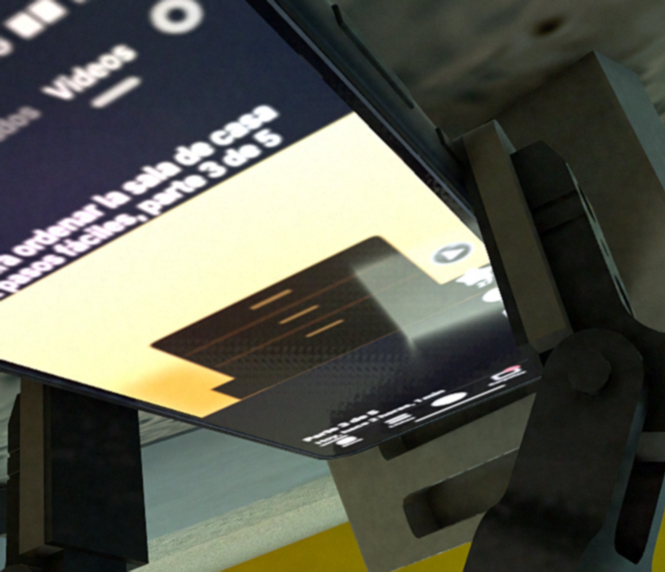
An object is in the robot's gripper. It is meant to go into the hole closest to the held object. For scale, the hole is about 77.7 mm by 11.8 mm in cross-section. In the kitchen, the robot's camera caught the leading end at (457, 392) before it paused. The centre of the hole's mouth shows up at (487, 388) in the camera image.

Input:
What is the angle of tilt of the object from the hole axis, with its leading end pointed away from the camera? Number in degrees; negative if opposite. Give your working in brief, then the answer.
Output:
Leading end at (457, 392)
50 mm back along its center line: (369, 342)
If it were straight, that would be at (333, 419)
The difference has a component of 41.7 px towards the camera
At about 3.98 px/mm, that's 41.7 / 3.98 = 10.5 mm
Its back end leans asin(10.5 / 50) = 12° that way, so its leading end points away from the camera
Final answer: +12
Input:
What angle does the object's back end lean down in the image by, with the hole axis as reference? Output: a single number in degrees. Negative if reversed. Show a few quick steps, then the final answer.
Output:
Leading end at (457, 392)
50 mm back along its center line: (369, 342)
If it were straight, that would be at (333, 419)
The difference has a component of 66.9 px up in the image
At about 5.0 px/mm, that's 66.9 / 5.0 = 13.4 mm
Its back end leans asin(13.4 / 50) = 16° that way, so its leading end points down in the image
Final answer: -16
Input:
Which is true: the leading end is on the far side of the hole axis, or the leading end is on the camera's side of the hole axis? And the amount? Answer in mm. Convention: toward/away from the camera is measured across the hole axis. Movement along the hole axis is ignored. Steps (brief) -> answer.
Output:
Leading end at (457, 392), hole at (487, 388)
Gap along the axis ≈ 11.3 mm
Pushed straight in, it lands at (480, 388)
Its miss has a component of 7.4 px away from the camera
Scale that way ≈ 3.42 px/mm
Offset = 7.4 / 3.42 = 2.2 mm
Final answer: Far side, 2.2 mm
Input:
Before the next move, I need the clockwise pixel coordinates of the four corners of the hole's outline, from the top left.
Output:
(368, 422), (609, 302), (630, 348), (384, 462)
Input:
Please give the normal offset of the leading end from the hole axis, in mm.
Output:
2.2 mm
